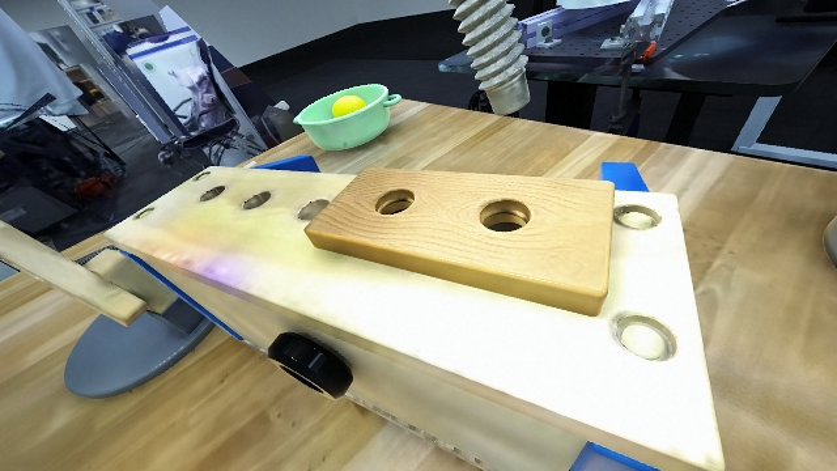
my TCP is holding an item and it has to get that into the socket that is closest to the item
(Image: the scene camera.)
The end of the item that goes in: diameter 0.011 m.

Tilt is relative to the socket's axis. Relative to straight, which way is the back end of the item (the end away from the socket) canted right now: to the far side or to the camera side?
Far side
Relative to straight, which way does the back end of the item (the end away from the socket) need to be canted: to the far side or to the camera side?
Camera side
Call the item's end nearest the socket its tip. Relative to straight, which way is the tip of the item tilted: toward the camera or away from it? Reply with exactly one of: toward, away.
toward
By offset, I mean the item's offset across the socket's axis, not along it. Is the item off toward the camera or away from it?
away
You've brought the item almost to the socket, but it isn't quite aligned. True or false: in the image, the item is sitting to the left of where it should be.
False
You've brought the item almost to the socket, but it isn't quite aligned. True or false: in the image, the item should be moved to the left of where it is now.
True
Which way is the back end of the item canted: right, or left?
It's canted left.
